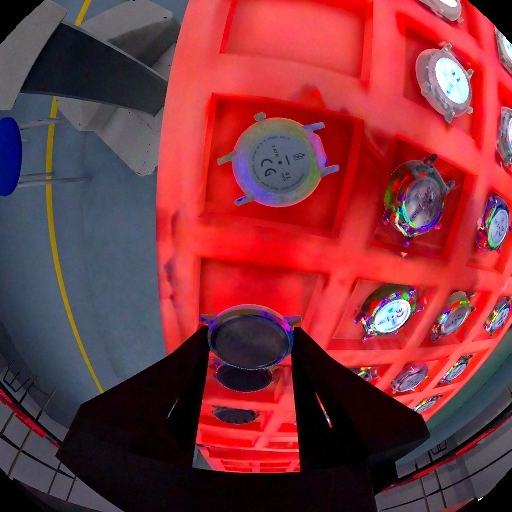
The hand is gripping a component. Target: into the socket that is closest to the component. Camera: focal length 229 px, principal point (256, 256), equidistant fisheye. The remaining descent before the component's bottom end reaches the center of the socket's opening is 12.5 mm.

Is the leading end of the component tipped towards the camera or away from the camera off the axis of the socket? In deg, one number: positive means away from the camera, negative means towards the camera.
1
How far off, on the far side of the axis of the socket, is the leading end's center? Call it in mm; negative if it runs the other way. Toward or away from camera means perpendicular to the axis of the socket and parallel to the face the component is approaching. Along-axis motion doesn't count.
4.4
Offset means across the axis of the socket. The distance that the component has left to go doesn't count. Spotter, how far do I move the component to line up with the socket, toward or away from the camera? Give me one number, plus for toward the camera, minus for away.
+4.4 mm
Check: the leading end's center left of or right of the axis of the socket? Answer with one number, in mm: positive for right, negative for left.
-0.8
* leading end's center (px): (251, 330)
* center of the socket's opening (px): (253, 309)
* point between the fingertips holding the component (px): (250, 336)
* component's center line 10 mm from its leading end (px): (250, 344)
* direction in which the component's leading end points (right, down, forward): [0.03, -0.40, 0.91]
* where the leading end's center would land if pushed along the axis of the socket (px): (252, 315)
